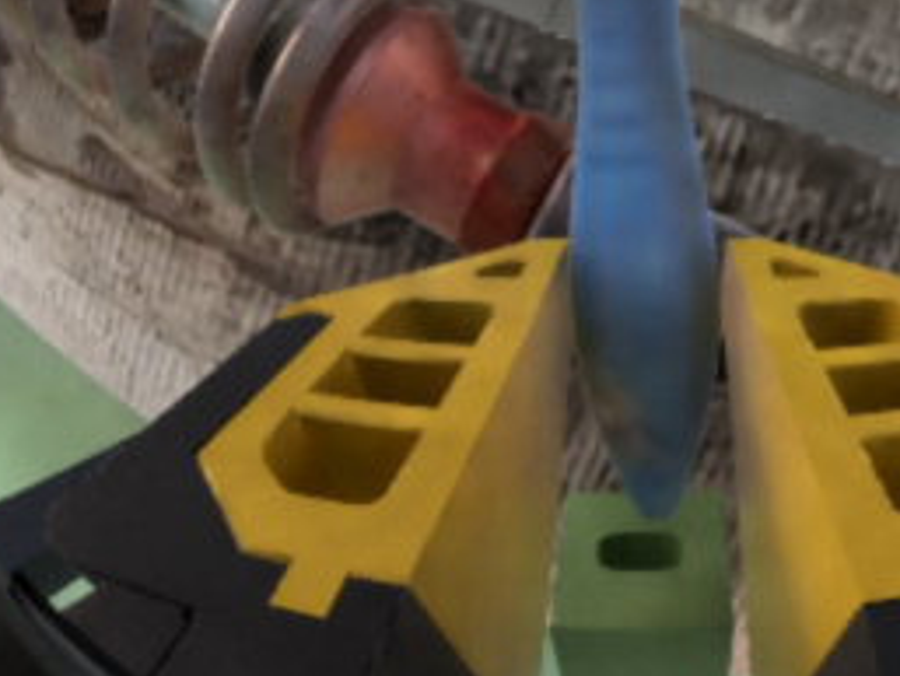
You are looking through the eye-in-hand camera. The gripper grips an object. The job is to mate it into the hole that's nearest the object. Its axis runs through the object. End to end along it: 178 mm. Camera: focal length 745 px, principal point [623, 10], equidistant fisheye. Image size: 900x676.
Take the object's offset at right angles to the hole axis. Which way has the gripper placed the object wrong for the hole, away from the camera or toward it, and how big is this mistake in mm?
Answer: Away from the camera, 1 mm.
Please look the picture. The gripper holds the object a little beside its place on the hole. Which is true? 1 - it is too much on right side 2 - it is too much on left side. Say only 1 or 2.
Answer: 1
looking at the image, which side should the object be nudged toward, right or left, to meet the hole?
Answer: left
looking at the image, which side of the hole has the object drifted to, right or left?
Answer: right
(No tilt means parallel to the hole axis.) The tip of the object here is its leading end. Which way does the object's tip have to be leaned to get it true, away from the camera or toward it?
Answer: Away
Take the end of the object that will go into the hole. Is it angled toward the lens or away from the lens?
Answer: Toward the lens
